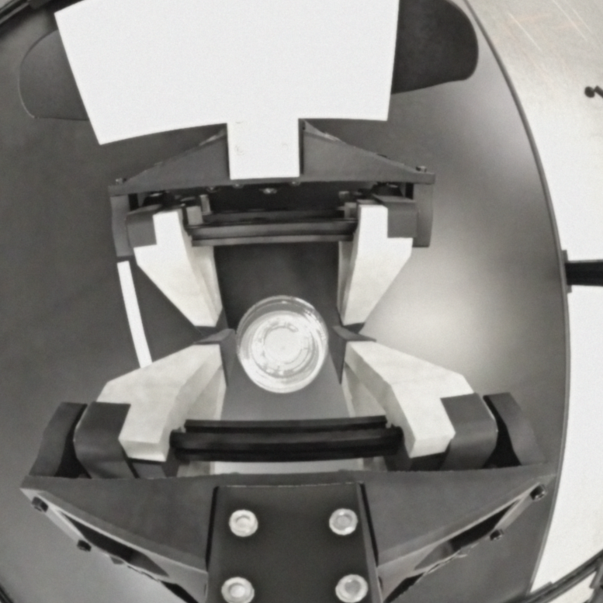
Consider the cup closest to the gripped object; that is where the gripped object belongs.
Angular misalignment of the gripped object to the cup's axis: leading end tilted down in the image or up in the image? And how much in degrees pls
Up, 4°
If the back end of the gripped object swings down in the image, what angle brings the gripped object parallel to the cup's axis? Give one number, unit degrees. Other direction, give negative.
-4
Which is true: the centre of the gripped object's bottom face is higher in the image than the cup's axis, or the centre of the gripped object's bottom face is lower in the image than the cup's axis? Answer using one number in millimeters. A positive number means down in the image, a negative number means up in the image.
-5.9
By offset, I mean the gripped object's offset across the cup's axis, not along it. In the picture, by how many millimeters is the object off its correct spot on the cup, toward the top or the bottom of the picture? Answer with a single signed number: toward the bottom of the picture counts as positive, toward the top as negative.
-5.9 mm
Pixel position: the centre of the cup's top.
(282, 353)
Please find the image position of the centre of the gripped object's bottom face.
(282, 343)
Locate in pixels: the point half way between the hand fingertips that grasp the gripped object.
(282, 345)
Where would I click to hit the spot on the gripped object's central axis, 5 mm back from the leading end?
(282, 345)
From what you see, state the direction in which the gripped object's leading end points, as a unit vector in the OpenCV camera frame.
[-0.04, -0.17, 0.99]
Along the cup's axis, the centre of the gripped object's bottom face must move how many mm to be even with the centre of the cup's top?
Can't tell exactly when looking along the axis: about 0 to 13 mm. A side view would settle it.
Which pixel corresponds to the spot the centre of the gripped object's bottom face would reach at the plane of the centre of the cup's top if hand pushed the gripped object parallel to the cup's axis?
(282, 342)
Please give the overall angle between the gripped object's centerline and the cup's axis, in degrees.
4°
